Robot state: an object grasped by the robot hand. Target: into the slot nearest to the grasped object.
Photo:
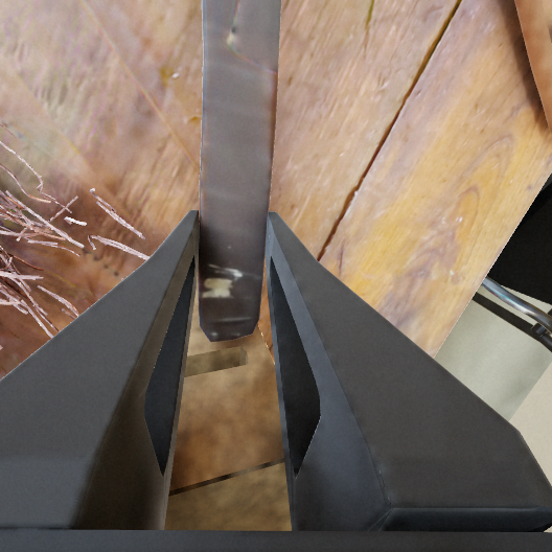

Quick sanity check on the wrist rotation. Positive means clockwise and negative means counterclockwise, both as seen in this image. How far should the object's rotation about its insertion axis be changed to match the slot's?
-5.2°
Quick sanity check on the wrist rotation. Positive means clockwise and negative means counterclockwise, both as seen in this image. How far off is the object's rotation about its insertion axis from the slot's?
5.2°
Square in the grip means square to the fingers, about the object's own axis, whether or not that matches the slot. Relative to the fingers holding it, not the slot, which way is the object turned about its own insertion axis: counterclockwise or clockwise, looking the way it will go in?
Counterclockwise
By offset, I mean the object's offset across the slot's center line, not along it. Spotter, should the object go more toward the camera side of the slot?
Yes
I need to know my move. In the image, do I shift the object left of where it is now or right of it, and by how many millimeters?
Left of it, 6.4 mm
